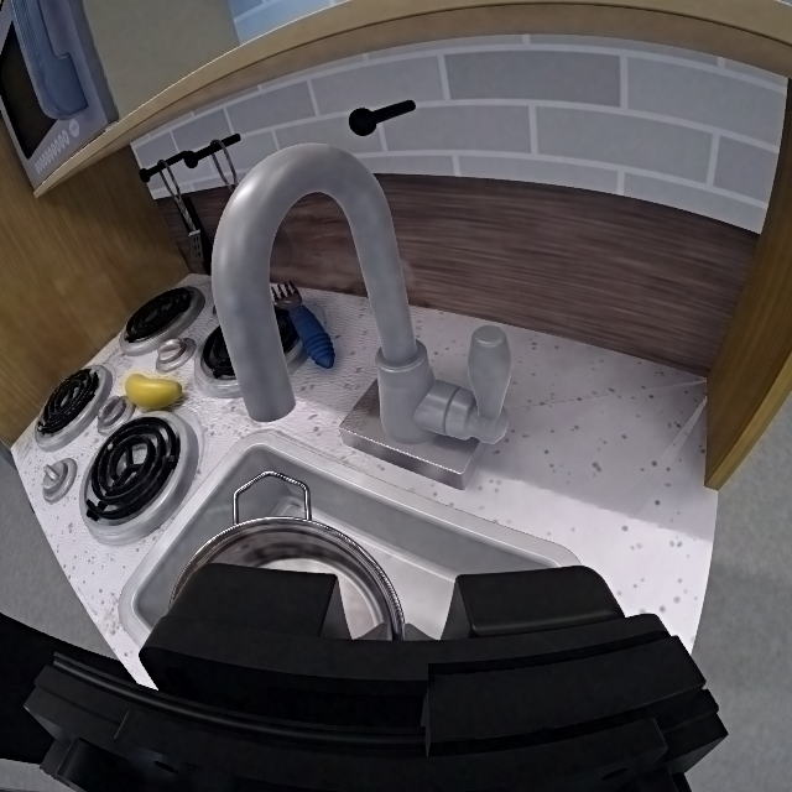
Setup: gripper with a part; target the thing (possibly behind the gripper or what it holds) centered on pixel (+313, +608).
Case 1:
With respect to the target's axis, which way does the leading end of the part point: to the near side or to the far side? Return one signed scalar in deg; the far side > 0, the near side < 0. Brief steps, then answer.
Leading end at (295, 634)
10 mm back along its center line: (290, 634)
If it were straight, that would be at (286, 630)
The difference has a component of 4.6 px to the near side
At about 2.09 px/mm, that's 4.6 / 2.09 = 2.2 mm
Its rear end leans asin(2.2 / 10) = 13° that way, so its leading end points to the far side
Answer: 13
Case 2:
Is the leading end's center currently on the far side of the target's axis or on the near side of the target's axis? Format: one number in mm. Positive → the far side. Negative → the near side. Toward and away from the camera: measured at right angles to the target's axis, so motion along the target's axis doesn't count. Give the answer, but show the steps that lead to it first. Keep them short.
Leading end at (295, 634), target at (313, 608)
Gap along the axis ≈ 37.3 mm
Pushed straight in, it lands at (322, 646)
Its miss has a component of 26.7 px to the near side
Scale that way ≈ 1.7 px/mm
Offset = 26.7 / 1.7 = 15.7 mm
Answer: -15.7
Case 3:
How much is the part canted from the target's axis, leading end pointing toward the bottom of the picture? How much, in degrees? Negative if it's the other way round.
-5
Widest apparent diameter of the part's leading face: 174 px
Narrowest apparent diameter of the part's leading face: 165 px
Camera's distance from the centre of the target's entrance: 23.6 cm
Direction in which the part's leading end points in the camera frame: [0.01, 0.55, 0.84]
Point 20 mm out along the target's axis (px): (300, 599)
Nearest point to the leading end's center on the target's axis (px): (286, 590)
